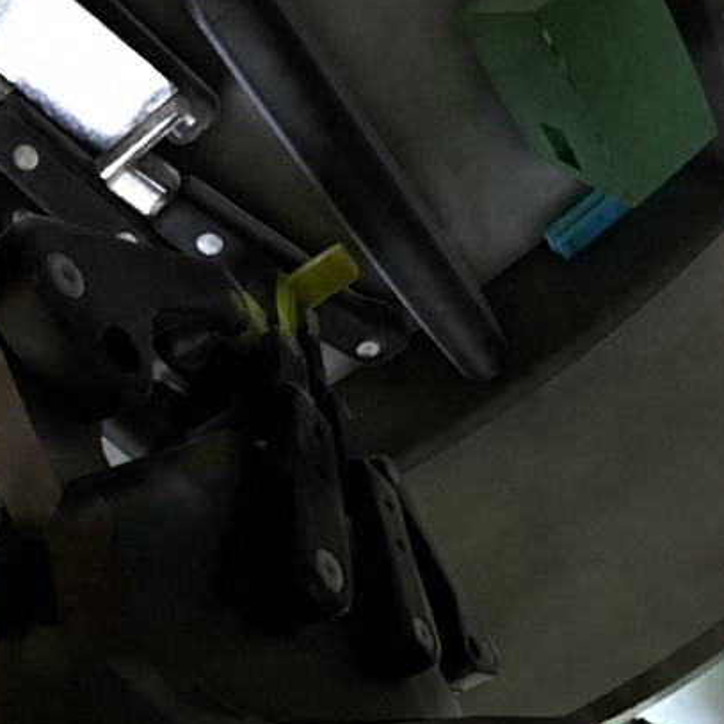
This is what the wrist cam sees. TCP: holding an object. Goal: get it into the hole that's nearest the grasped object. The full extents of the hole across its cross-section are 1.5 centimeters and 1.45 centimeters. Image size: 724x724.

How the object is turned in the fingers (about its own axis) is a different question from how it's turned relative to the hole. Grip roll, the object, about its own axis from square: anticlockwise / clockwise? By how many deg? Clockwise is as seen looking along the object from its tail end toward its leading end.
15° anticlockwise
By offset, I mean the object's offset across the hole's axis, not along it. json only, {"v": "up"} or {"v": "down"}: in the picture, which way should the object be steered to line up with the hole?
{"v": "down"}
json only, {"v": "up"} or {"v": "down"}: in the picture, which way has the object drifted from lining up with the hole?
{"v": "up"}
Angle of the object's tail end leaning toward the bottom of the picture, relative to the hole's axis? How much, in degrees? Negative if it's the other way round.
-1
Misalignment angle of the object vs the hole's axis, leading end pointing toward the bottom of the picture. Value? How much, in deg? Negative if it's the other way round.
1
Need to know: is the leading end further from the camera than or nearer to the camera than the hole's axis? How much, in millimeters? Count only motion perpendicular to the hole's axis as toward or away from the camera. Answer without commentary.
5 mm nearer
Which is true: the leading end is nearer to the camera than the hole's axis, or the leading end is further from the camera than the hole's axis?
nearer
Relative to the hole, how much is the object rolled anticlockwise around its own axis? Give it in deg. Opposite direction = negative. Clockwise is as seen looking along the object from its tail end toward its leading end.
14
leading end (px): (350, 258)
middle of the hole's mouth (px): (560, 146)
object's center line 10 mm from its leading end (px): (319, 278)
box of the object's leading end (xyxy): [340, 240, 360, 277]
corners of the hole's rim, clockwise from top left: (537, 121), (561, 130), (583, 172), (559, 160)
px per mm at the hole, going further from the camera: 1.0
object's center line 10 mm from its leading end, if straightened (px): (319, 278)
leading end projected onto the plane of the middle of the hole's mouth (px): (546, 119)
